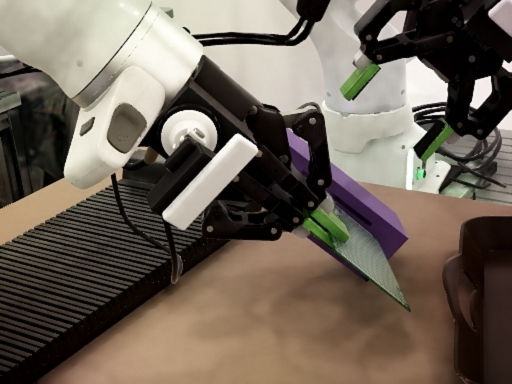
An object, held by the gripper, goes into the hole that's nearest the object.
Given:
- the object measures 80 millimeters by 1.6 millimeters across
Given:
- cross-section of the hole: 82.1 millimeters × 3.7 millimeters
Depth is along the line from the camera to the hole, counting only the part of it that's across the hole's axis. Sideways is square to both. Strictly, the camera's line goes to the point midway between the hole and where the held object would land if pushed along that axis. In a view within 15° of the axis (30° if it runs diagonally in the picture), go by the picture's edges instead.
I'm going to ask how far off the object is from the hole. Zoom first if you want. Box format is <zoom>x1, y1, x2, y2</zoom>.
<zoom>250, 150, 420, 320</zoom>
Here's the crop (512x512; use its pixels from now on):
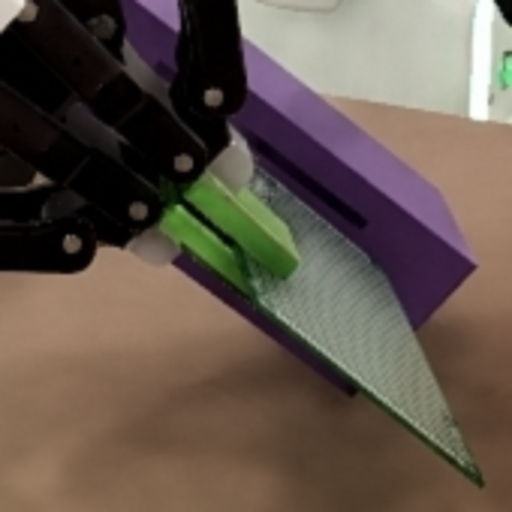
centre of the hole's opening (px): [261, 146]
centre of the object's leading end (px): [283, 189]
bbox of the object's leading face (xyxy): [180, 103, 384, 272]
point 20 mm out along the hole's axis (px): [272, 174]
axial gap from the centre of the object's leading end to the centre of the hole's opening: 25.3 mm
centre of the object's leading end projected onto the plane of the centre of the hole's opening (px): [270, 154]
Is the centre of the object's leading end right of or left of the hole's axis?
right
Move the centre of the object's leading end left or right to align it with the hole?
left
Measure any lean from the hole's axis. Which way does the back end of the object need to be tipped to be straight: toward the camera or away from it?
The back end needs to be tipped toward the camera.
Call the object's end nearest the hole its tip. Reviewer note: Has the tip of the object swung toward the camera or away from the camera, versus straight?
The tip has swung 2° toward the camera.
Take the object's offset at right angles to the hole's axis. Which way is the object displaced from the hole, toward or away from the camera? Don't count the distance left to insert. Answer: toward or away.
away
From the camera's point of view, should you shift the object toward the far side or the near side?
The near side
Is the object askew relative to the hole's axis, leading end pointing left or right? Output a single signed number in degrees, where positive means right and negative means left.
-1
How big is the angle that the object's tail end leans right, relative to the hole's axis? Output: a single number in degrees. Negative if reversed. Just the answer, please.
+1
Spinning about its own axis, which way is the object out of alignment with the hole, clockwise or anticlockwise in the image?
It's out clockwise.
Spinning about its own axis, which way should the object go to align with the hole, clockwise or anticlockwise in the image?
It should go anticlockwise.
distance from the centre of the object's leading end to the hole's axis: 3.6 mm
